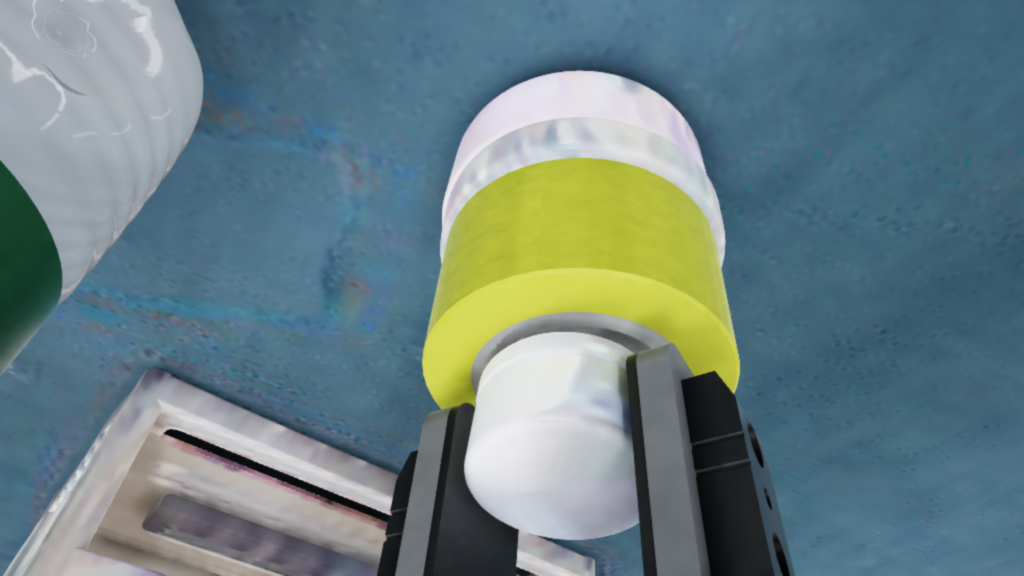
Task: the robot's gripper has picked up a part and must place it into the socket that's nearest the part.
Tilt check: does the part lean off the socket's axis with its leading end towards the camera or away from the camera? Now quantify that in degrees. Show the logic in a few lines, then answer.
Leading end at (567, 392)
10 mm back along its center line: (565, 440)
If it were straight, that would be at (566, 443)
The difference has a component of 3.3 px towards the camera
At about 3.41 px/mm, that's 3.3 / 3.41 = 1.0 mm
Its back end leans asin(1.0 / 10) = 6° that way, so its leading end points away from the camera
Final answer: away, 6°
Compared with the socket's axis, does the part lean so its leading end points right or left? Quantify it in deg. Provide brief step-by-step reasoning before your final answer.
Leading end at (567, 392)
10 mm back along its center line: (565, 440)
If it were straight, that would be at (566, 443)
The difference has a component of 1.5 px left
At about 6.28 px/mm, that's 1.5 / 6.28 = 0.2 mm
Its back end leans asin(0.2 / 10) = 1° that way, so its leading end points right
Final answer: right, 1°
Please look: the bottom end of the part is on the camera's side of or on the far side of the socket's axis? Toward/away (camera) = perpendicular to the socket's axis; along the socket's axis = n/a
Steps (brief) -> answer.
Leading end at (567, 392), socket at (577, 383)
Gap along the axis ≈ 5.4 mm
Pushed straight in, it lands at (568, 368)
Its miss has a component of 15.1 px towards the camera
Scale that way ≈ 3.44 px/mm
Offset = 15.1 / 3.44 = 4.4 mm
Final answer: camera's side
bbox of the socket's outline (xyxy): [490, 325, 667, 431]
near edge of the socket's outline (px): (578, 324)
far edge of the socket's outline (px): (576, 432)
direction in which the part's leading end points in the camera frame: [0.10, -0.64, 0.76]
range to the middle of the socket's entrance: 12.6 cm
